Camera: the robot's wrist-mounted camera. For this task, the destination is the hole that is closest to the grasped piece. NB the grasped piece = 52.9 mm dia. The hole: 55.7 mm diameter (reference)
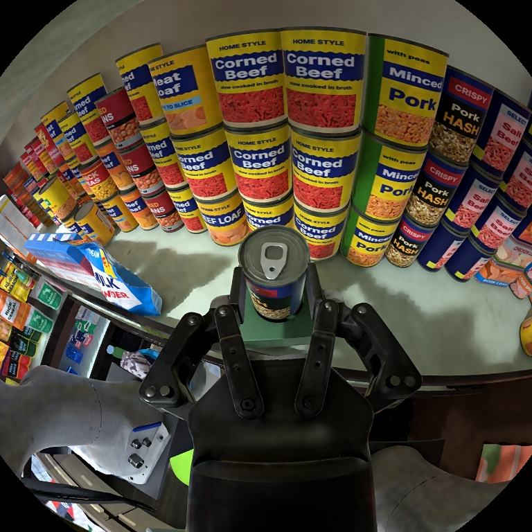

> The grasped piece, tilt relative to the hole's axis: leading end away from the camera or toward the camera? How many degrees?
Away, 3.4°

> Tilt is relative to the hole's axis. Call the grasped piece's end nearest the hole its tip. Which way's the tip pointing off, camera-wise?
Away from the camera.

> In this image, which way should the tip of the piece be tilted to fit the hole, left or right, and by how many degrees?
Right, 2.7 degrees

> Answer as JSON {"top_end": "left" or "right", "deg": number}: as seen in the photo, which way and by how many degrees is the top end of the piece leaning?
{"top_end": "right", "deg": 2.7}
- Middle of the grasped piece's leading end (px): [277, 295]
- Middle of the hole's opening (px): [278, 298]
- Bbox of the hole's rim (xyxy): [252, 275, 304, 322]
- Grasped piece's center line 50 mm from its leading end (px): [275, 273]
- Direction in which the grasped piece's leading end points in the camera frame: [0.07, 0.49, 0.87]
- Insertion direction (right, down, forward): [0.13, 0.53, 0.84]

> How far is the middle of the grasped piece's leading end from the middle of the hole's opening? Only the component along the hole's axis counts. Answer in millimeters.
Hard to tell at this size: roughly 0 to 19 mm. A closer look would help.
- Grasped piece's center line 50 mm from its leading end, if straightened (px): [272, 270]
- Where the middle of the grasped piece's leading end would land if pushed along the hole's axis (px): [277, 298]
